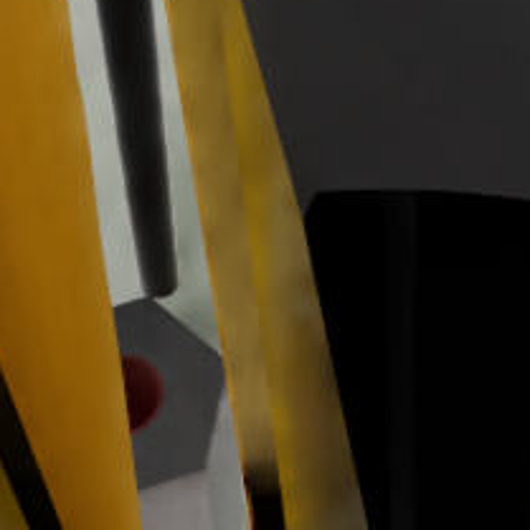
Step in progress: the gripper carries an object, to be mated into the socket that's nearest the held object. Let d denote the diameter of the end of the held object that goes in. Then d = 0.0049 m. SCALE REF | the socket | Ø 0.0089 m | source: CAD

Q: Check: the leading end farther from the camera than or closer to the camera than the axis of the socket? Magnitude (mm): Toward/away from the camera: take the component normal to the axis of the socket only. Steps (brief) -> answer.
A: Leading end at (160, 287), socket at (120, 394)
Gap along the axis ≈ 16.5 mm
Pushed straight in, it lands at (172, 364)
Its miss has a component of 17.8 px farther from the camera
Scale that way ≈ 8.15 px/mm
Offset = 17.8 / 8.15 = 2.2 mm
So: farther, 2.2 mm
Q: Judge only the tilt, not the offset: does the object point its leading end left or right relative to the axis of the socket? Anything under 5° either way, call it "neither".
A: neither
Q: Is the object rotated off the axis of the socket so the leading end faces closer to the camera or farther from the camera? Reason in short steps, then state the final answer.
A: If it were straight, the object would be seen about 32° from end-on
It's seen about 36° from end-on
Its rear end leans 36 - 32 = 4° farther from the camera, so its leading end points closer to the camera
So: closer
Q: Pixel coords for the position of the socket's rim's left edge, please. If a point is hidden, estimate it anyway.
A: (81, 403)
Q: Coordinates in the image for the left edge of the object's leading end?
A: (139, 291)
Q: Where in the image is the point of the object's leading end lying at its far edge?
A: (156, 270)
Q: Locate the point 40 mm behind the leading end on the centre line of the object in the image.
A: (124, 3)
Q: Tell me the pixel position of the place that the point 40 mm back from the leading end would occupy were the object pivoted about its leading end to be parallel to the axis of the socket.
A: (119, 31)
